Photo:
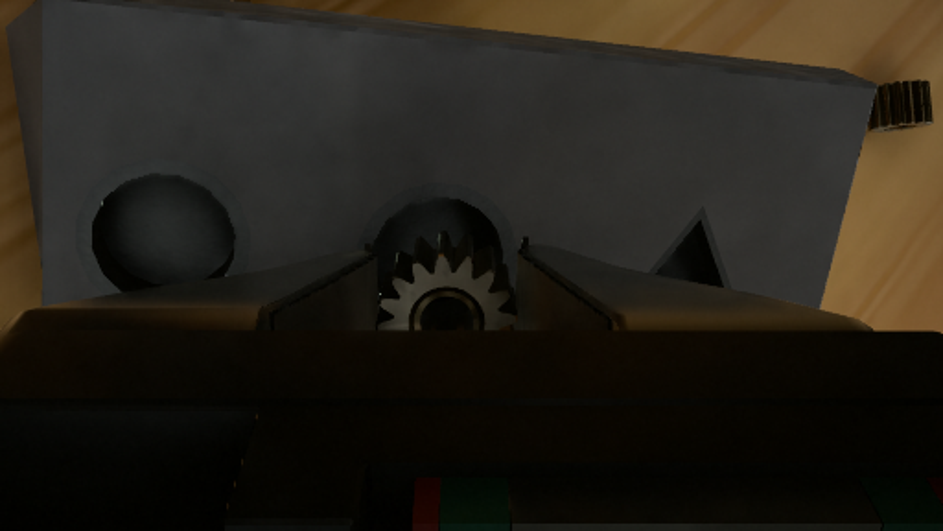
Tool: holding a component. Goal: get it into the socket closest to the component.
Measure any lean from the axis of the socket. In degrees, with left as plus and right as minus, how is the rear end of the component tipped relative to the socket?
+6°
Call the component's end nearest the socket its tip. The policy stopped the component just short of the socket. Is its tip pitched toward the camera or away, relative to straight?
Its tip is pitched away from the camera.
